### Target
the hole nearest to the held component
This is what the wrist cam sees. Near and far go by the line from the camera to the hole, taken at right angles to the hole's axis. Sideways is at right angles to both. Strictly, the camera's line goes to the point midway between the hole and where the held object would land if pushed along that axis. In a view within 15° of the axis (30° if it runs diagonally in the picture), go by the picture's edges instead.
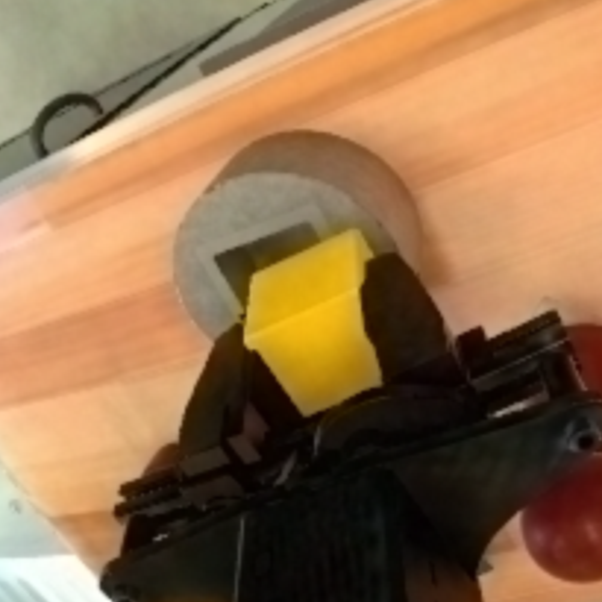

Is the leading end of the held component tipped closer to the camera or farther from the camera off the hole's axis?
Farther
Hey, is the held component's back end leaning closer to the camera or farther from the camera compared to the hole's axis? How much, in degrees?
Closer, 6.0°
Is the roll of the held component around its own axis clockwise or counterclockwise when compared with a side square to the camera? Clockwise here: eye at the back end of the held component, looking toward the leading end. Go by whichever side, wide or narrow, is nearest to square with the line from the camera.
Counterclockwise
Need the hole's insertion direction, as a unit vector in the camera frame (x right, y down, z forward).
[0.22, -0.37, 0.90]
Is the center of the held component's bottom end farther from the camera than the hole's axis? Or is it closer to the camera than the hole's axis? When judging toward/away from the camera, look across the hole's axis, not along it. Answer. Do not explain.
Closer
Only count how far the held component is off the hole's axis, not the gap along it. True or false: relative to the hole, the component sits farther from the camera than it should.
False
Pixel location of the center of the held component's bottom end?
(330, 294)
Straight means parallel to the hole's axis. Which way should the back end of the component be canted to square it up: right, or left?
It should be canted left.
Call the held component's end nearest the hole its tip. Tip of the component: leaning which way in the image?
Left
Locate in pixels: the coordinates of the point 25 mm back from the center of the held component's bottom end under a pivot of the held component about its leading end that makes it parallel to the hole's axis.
(306, 353)
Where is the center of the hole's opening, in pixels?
(286, 286)
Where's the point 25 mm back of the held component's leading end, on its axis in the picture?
(331, 353)
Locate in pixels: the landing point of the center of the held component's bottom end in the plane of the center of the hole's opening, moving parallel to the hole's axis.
(334, 284)
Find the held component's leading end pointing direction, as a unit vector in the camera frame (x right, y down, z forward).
[-0.01, -0.36, 0.93]
